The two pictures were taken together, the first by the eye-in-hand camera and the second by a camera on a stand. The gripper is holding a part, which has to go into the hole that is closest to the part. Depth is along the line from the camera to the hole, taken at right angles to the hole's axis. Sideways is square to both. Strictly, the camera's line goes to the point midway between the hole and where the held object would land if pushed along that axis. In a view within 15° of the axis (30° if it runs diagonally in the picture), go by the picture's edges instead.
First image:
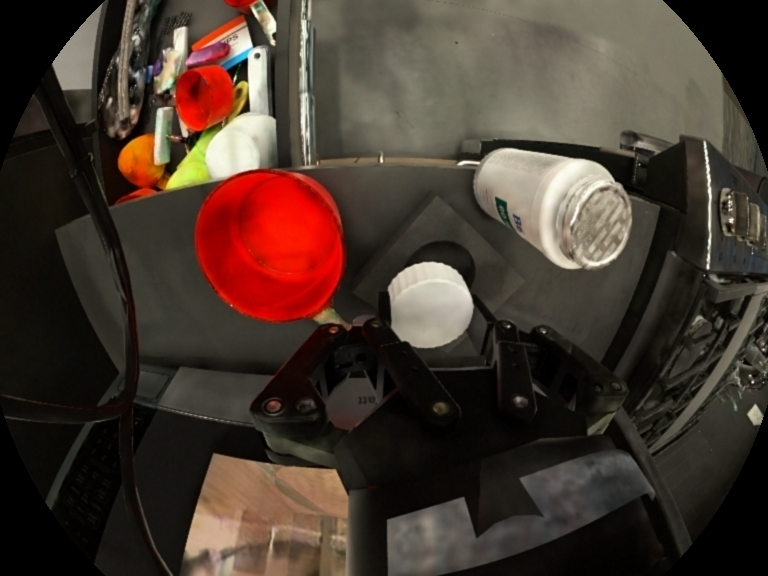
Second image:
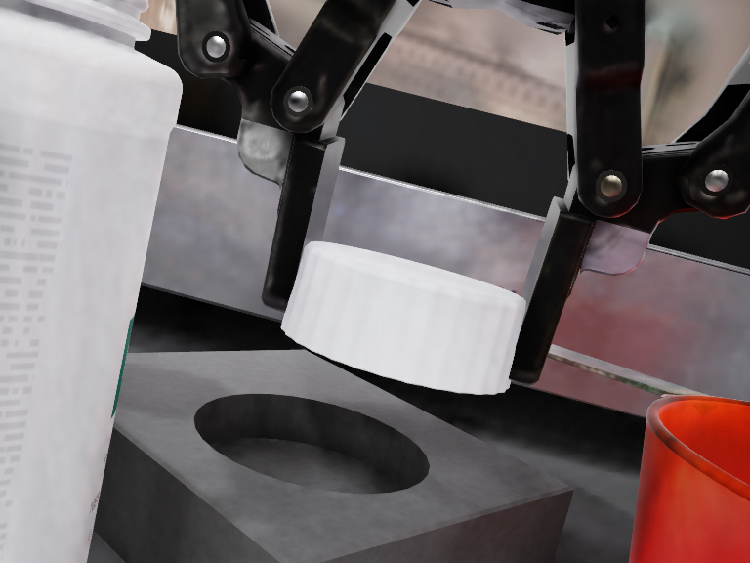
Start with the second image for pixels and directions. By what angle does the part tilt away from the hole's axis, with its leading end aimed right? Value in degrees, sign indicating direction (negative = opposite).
-1
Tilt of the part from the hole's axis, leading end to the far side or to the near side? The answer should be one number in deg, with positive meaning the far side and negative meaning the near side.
-3
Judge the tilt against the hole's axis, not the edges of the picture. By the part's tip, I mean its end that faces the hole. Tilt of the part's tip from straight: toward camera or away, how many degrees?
Toward, 3°
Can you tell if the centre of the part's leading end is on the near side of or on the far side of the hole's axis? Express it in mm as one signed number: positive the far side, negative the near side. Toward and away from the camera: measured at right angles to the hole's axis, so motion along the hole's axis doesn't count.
3
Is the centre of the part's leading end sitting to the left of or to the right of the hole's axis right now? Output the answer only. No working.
Right
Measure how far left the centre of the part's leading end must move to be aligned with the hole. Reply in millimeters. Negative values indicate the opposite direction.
13
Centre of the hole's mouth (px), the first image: [439, 276]
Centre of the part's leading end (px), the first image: [426, 298]
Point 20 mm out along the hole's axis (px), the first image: [446, 291]
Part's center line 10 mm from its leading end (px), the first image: [429, 308]
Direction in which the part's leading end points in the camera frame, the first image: [-0.03, -0.54, 0.84]
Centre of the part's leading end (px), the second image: [394, 354]
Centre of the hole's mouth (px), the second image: [313, 437]
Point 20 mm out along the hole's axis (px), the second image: [334, 351]
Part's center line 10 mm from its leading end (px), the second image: [406, 311]
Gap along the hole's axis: 22 mm
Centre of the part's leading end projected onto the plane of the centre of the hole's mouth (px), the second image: [371, 446]
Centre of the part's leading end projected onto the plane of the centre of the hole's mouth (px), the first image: [421, 281]
